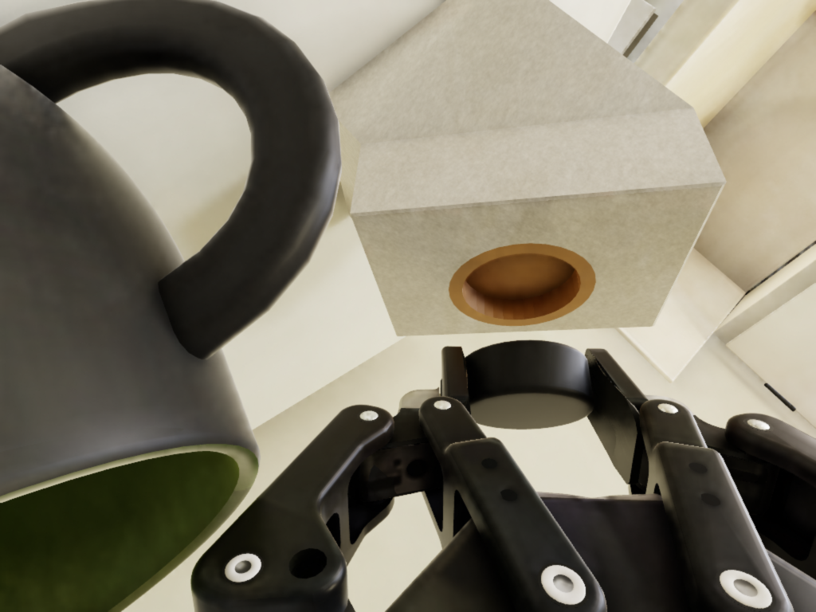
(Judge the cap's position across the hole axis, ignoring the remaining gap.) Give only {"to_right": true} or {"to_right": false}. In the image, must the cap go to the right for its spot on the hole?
{"to_right": true}
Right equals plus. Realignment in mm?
1.8 mm
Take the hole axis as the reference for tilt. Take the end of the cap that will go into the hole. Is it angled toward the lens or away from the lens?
Toward the lens
